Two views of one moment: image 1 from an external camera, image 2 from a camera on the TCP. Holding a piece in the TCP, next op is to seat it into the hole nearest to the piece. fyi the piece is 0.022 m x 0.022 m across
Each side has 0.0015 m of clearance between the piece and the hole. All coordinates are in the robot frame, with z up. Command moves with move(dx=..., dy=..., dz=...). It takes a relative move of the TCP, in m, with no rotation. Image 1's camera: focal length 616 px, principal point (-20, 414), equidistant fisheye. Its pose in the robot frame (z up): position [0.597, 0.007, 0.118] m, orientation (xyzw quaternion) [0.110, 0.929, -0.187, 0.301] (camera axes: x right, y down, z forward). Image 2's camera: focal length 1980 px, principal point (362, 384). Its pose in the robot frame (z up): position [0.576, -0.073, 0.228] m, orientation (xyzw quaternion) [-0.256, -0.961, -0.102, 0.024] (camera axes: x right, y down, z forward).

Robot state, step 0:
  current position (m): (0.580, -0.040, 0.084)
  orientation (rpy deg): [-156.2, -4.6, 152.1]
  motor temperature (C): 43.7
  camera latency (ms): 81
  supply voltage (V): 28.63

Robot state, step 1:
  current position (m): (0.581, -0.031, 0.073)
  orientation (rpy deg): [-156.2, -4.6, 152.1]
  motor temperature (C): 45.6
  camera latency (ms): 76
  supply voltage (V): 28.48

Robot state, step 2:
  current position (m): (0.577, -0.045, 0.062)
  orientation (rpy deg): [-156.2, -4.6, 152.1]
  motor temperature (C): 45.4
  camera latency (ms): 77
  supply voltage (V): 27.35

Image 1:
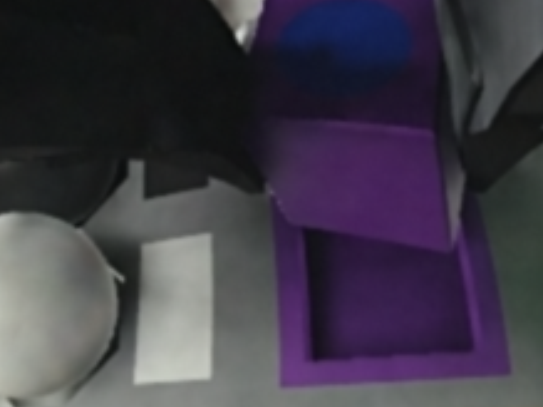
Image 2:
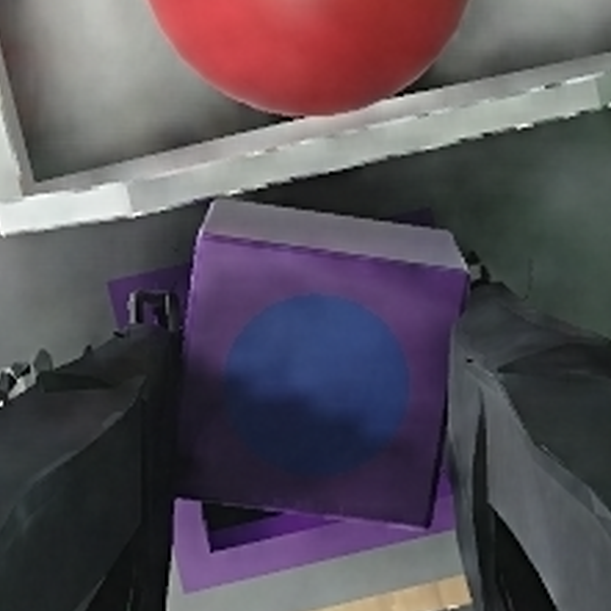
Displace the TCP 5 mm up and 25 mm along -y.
move(dx=0.000, dy=-0.025, dz=0.005)
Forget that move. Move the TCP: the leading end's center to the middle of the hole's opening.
move(dx=0.005, dy=0.008, dz=-0.012)
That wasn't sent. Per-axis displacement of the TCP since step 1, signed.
(-0.004, -0.014, -0.011)
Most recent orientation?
[-156.2, -4.6, 152.1]
